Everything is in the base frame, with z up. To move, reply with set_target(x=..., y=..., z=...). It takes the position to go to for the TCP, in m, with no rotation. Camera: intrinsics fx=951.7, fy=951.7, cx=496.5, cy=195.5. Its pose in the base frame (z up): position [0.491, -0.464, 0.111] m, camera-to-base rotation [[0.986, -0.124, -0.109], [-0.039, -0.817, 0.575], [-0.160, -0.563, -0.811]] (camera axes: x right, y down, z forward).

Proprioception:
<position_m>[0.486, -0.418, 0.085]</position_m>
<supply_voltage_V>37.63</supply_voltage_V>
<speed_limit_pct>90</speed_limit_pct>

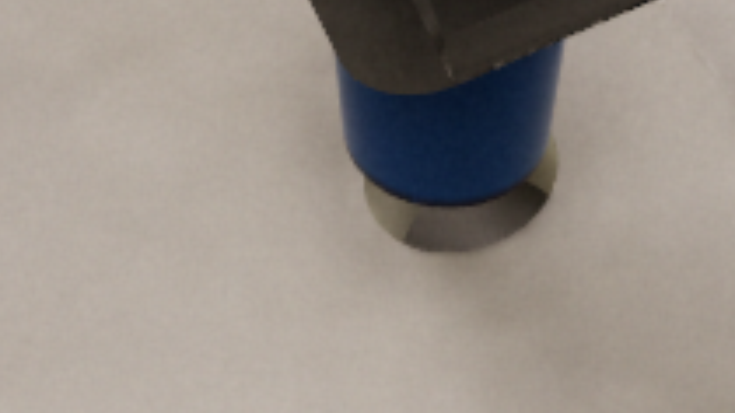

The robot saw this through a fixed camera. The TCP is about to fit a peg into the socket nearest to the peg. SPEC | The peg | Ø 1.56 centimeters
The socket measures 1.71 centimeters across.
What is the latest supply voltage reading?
37.63 V

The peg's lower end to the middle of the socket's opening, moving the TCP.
set_target(x=0.485, y=-0.413, z=0.074)
